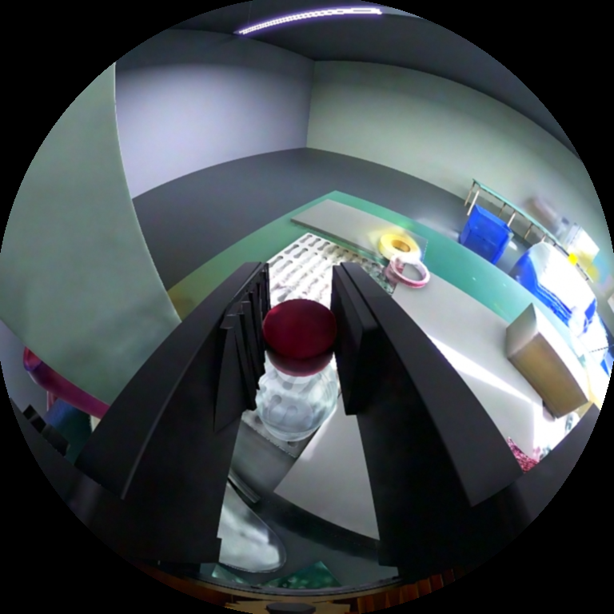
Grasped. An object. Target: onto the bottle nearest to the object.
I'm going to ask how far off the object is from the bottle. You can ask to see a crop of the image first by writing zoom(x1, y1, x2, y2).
zoom(220, 290, 380, 450)
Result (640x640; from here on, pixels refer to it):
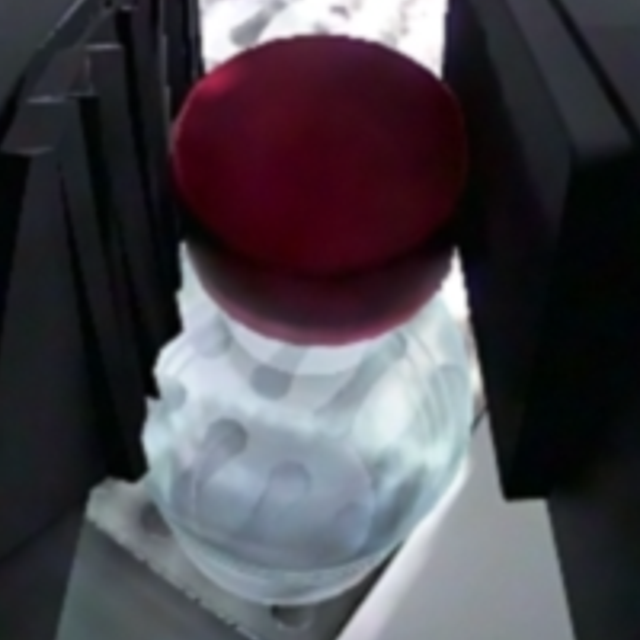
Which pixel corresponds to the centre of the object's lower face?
(321, 227)
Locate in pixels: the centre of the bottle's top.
(309, 291)
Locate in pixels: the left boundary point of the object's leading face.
(188, 215)
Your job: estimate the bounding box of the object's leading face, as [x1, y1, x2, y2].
[186, 122, 455, 351]
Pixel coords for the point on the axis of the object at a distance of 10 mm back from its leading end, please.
(320, 166)
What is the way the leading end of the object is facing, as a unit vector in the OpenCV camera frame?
[-0.02, 0.67, 0.74]
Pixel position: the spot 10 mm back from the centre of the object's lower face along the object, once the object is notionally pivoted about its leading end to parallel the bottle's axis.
(328, 169)
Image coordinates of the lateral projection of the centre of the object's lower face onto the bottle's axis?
(322, 178)
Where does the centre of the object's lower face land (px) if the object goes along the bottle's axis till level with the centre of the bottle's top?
(308, 332)
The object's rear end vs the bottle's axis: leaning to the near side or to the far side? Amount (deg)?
1 degree to the far side
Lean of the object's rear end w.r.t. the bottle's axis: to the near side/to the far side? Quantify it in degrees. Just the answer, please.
1 degree to the far side
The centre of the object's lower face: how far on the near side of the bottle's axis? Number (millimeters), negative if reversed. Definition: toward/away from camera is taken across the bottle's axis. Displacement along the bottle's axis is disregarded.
5.5
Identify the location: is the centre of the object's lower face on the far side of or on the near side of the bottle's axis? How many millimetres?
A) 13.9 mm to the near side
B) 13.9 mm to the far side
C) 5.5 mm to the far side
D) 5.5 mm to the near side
D
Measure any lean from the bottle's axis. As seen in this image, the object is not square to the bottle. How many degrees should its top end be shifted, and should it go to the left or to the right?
4 degrees, to the right
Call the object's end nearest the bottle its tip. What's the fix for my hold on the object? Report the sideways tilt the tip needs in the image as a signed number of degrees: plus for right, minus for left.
-4°
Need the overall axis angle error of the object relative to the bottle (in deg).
4
